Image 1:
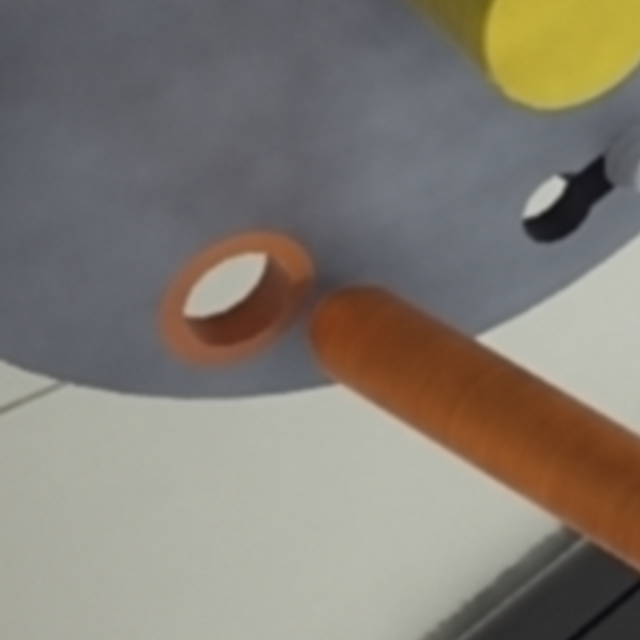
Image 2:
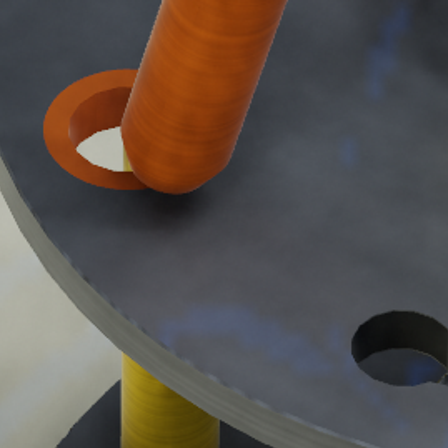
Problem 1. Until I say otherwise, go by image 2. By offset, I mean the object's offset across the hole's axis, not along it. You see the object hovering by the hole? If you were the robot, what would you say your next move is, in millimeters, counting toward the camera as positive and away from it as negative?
-9 mm
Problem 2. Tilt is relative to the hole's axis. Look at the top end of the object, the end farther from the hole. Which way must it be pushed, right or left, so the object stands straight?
Left
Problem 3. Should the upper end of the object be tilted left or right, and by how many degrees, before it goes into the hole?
Left, 13 degrees
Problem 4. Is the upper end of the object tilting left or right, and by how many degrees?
Right, 13 degrees
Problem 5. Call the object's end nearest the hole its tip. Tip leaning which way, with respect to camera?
Away from the camera.
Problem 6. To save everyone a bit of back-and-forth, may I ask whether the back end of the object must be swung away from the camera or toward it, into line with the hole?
Away
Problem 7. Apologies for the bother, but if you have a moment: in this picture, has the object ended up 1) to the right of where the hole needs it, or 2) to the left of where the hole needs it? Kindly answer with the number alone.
1
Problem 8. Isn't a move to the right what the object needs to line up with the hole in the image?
No
